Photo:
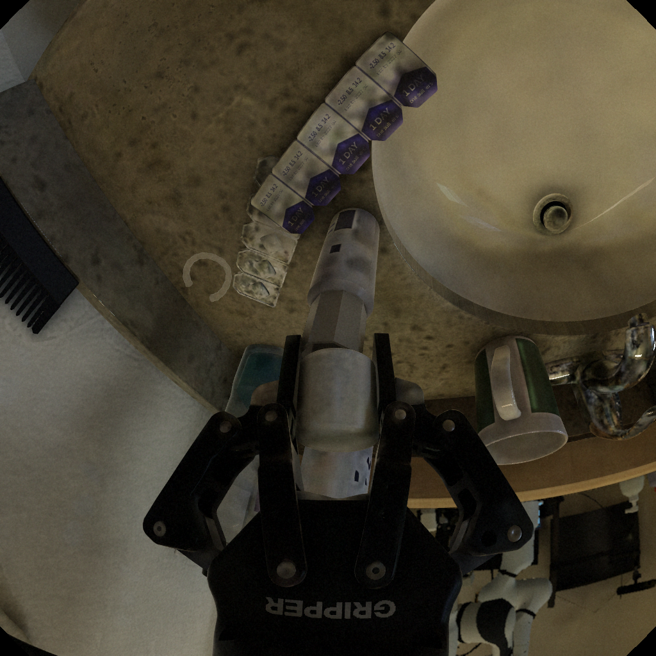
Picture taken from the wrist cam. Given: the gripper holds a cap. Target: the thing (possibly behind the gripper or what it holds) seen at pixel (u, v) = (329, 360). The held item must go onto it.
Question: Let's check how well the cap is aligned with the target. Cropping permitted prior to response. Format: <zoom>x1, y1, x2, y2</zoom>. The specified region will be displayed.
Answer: <zoom>270, 330, 420, 480</zoom>
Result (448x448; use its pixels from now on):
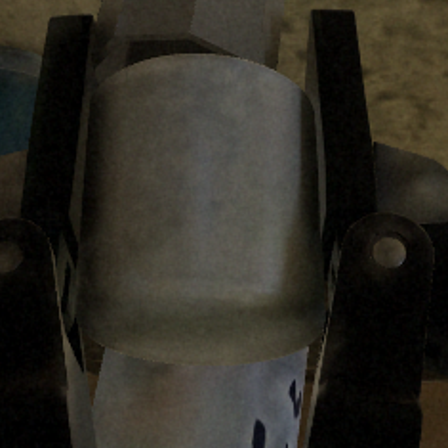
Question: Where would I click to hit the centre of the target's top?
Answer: (176, 90)
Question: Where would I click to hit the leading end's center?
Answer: (201, 111)
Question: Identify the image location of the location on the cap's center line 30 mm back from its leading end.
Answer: (196, 292)
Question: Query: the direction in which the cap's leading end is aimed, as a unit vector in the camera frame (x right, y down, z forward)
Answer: [0.04, -0.77, 0.63]
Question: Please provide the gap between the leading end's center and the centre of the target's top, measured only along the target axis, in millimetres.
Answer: 1.9 mm
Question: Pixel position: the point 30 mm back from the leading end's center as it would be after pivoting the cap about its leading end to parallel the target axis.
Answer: (169, 288)
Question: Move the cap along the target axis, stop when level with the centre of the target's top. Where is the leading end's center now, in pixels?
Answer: (203, 101)
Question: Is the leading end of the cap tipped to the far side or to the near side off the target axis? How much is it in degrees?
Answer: 0 degrees
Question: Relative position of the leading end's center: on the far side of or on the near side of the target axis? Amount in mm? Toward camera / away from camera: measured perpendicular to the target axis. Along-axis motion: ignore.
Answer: far side, 1.5 mm
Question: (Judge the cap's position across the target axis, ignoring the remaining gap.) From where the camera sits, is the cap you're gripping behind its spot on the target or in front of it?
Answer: Behind
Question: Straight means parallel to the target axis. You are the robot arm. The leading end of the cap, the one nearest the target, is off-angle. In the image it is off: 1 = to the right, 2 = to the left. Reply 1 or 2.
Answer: 2
